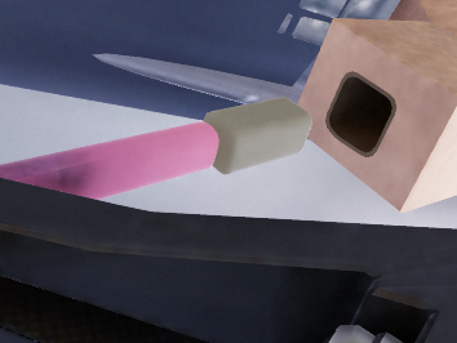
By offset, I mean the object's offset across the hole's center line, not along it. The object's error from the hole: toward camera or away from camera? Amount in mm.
Toward camera, 3.3 mm.
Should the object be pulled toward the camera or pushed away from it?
pushed
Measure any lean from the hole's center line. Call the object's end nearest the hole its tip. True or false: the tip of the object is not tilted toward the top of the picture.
False
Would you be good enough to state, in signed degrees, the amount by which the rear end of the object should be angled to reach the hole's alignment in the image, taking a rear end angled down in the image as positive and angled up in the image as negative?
-4.6°
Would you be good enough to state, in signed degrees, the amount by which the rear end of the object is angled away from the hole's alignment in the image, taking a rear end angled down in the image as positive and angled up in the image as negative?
+4.6°
